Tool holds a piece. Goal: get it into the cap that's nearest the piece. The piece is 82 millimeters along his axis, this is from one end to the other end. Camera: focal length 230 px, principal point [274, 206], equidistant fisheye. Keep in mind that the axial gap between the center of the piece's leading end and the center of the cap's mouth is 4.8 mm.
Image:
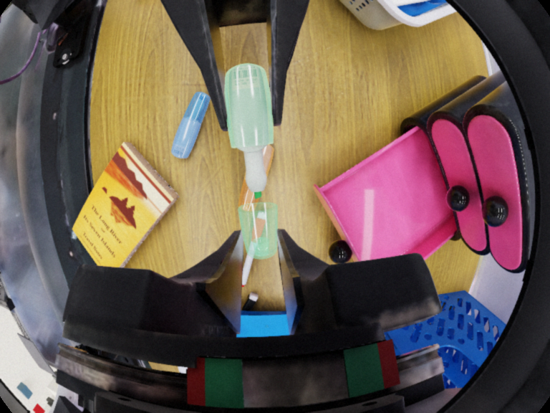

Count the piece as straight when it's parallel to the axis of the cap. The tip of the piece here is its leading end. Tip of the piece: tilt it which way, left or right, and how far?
2° to the left
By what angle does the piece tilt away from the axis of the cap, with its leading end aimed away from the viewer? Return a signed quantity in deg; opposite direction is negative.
-4
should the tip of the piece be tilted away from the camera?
yes
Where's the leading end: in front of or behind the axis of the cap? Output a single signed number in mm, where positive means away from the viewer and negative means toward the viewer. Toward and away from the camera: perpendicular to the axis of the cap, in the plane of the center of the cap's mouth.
2.0
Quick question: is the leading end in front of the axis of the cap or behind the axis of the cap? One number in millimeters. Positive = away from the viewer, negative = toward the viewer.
2.0
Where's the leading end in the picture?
[258, 198]
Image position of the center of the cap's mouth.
[257, 207]
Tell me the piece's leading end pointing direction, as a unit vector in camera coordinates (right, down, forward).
[0.08, 0.93, 0.35]
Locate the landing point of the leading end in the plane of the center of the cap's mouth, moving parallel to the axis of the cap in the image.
[258, 205]
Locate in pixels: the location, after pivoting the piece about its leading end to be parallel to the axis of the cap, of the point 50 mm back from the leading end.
[252, 117]
